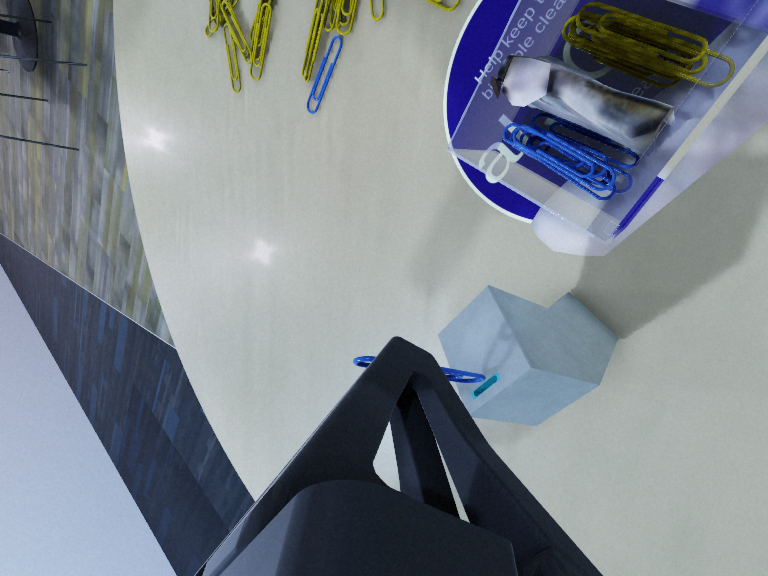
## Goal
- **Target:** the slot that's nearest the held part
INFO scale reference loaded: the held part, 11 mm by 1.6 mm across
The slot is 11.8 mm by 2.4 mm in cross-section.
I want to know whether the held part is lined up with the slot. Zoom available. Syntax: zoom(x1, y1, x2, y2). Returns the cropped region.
zoom(420, 330, 520, 430)
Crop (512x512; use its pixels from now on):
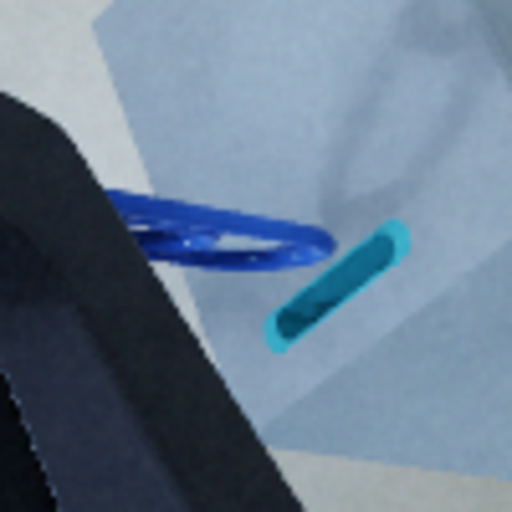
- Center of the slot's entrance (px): (334, 287)
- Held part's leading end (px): (309, 256)
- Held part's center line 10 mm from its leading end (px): (203, 238)
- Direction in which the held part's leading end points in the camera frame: [0.82, 0.24, 0.52]
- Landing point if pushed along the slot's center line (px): (329, 260)
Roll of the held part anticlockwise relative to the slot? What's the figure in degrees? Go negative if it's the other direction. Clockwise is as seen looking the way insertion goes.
-24
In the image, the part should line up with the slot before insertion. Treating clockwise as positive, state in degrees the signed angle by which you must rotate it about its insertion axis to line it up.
-24°
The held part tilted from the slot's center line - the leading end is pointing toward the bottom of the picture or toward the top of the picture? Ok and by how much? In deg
Up, 2°
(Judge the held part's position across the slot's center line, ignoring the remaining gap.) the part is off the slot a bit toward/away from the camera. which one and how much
away, 1 mm
